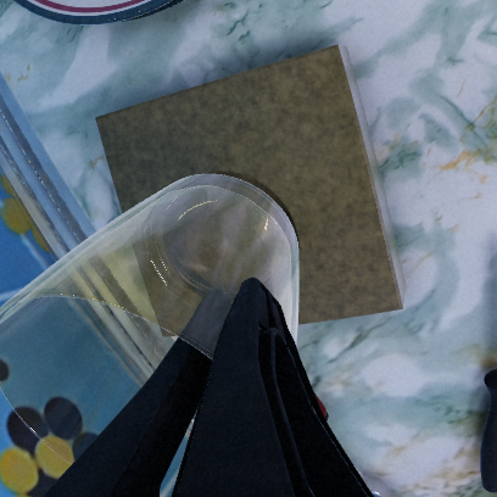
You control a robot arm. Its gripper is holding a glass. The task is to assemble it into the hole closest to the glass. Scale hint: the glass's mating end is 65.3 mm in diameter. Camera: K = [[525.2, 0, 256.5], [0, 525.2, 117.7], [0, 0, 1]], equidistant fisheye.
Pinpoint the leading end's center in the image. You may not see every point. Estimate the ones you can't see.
(221, 243)

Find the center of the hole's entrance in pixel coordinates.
(227, 242)

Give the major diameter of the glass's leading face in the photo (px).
154 px

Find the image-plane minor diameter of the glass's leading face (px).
125 px

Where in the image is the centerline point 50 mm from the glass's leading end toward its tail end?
(176, 323)

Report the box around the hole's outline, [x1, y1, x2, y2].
[162, 171, 299, 307]

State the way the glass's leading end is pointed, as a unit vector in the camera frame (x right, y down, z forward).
[0.22, -0.30, 0.93]

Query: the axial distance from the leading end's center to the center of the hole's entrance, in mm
31 mm

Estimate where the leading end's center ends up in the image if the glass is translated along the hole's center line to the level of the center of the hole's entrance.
(247, 220)

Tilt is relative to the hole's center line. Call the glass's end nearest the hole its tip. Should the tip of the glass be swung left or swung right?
It should be swung right.

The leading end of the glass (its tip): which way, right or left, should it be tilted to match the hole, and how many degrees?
Right, 4°

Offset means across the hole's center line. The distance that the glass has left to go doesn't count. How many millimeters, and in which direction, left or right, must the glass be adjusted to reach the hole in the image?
9 mm, left

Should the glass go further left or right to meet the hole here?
left

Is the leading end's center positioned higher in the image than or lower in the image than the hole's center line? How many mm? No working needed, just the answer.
higher, 12 mm

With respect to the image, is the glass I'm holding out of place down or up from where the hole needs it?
up

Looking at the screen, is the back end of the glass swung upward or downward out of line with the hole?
downward

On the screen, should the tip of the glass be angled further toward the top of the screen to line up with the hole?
No
